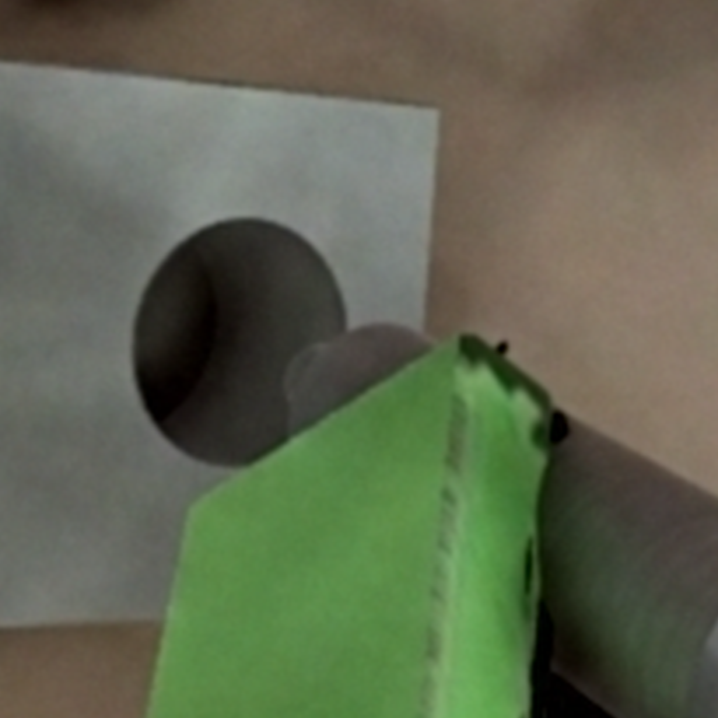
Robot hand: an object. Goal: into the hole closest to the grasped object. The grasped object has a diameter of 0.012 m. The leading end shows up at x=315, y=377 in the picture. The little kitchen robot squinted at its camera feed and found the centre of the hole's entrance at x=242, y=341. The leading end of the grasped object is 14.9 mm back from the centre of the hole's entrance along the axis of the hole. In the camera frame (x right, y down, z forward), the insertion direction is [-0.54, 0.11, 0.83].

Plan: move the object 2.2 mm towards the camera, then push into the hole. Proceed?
No. That move goes the wrong way. Swing the object's back end 10 degrees up in the image and 6 degrees away from the camera, pivoting on its leading end. Shift the object 2.2 mm away from the camera. Then guide it straight in.
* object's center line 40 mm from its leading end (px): x=602, y=562
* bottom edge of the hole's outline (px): x=220, y=467
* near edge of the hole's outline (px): x=133, y=323
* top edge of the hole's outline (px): x=263, y=218
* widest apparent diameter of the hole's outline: 252 px
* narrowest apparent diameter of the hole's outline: 214 px
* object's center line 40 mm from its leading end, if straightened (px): x=685, y=441
